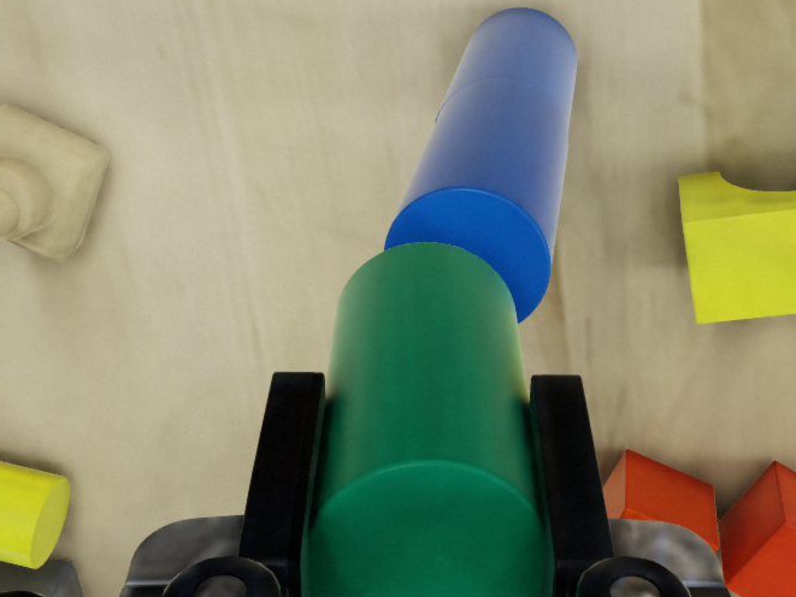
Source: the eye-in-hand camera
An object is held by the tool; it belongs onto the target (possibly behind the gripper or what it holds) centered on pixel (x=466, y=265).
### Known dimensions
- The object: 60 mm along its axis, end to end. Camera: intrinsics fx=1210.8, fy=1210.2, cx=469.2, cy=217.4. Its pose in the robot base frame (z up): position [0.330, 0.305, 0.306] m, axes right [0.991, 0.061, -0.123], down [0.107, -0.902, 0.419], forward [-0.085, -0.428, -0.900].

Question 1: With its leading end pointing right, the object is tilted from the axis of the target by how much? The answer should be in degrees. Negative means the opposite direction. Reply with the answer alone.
-8.5
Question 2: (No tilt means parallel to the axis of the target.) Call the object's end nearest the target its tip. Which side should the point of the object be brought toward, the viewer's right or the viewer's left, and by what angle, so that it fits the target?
The viewer's right, 8.5°
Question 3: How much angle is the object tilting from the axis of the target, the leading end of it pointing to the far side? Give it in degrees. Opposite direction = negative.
3.6
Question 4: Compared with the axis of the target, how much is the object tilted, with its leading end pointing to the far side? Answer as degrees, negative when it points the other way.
3.6
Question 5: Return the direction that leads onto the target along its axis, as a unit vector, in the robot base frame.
[0.00, 0.00, -1.00]
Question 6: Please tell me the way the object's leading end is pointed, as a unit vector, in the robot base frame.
[-0.16, -0.03, -0.99]
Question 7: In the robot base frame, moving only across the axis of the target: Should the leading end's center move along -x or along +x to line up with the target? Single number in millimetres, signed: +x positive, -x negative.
4.3
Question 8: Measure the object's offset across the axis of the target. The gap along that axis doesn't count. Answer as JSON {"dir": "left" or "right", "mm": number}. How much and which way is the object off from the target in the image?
{"dir": "left", "mm": 3.7}
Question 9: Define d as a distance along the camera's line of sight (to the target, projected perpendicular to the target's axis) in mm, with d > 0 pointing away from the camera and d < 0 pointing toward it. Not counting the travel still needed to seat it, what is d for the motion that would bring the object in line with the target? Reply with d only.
-3.1
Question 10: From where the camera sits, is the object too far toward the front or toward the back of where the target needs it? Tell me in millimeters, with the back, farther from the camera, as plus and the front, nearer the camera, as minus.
+3.1 mm
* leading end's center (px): (425, 322)
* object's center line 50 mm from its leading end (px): (427, 516)
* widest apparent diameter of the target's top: 169 px
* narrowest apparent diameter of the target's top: 148 px
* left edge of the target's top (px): (384, 241)
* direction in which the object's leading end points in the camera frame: [-0.04, -0.40, 0.92]
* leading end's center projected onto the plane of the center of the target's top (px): (440, 274)
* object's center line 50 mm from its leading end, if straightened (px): (363, 521)
